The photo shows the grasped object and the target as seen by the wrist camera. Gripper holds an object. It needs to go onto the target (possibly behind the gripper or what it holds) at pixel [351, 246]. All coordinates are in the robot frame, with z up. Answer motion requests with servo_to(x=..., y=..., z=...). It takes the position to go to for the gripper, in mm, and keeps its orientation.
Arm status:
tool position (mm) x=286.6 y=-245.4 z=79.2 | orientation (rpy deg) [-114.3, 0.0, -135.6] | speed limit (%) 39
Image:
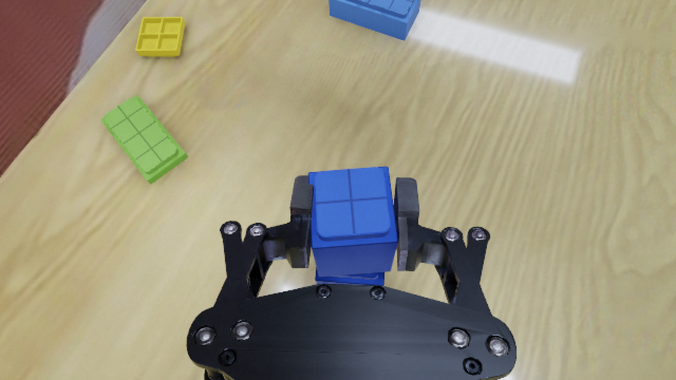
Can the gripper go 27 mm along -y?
servo_to(x=286.6, y=-272.4, z=79.2)
